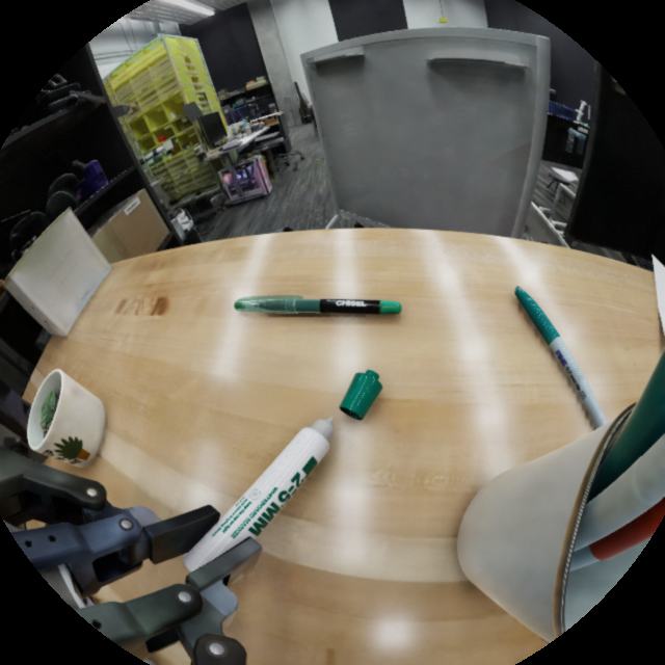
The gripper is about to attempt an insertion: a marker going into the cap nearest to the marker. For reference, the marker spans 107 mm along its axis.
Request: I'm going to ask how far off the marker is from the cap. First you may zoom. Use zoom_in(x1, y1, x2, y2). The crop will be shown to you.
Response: zoom_in(260, 370, 390, 500)
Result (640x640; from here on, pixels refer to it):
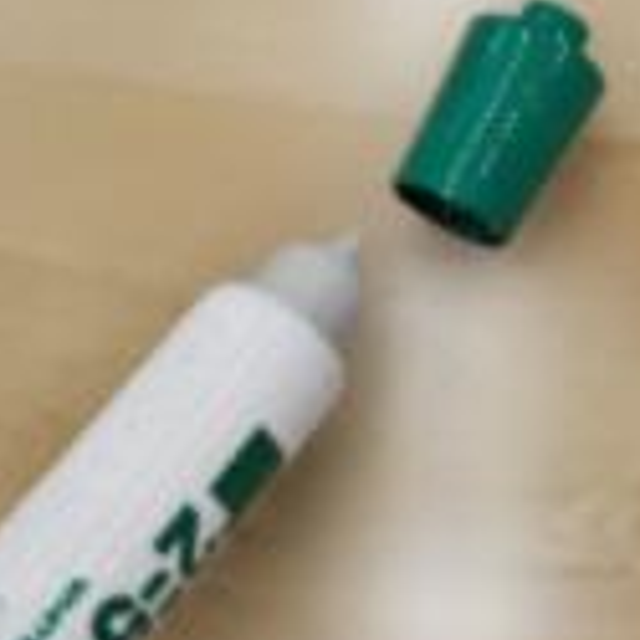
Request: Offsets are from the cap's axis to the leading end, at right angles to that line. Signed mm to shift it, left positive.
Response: -7.5 mm
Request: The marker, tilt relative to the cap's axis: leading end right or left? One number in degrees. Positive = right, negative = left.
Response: 5
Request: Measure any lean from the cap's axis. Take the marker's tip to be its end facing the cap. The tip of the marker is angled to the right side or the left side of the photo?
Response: It is angled to the right side.
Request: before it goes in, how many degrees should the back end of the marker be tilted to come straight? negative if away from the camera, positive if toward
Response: -17°
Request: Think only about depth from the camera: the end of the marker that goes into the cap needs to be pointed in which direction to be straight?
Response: Toward the camera
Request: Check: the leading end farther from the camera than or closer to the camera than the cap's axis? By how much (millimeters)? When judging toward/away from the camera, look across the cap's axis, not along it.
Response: Hard to tell from this view: somewhere between 6.0 mm closer and 5.0 mm farther. I'd look again from closer, or from another side.
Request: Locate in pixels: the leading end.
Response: [357, 235]
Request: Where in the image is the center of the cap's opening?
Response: [448, 215]
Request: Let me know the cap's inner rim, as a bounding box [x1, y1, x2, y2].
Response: [394, 183, 502, 247]
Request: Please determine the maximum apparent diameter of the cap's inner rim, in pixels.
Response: 122 px
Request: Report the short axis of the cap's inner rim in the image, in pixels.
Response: 27 px
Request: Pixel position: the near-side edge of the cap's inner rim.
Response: [456, 204]
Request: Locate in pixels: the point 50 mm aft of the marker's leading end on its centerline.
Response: [72, 585]
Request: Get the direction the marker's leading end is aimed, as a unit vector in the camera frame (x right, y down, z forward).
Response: [0.54, -0.52, 0.66]
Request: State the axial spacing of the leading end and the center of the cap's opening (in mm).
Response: 6.7 mm
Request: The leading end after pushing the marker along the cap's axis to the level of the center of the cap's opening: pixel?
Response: [387, 185]
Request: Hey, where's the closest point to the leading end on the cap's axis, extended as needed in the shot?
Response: [418, 266]
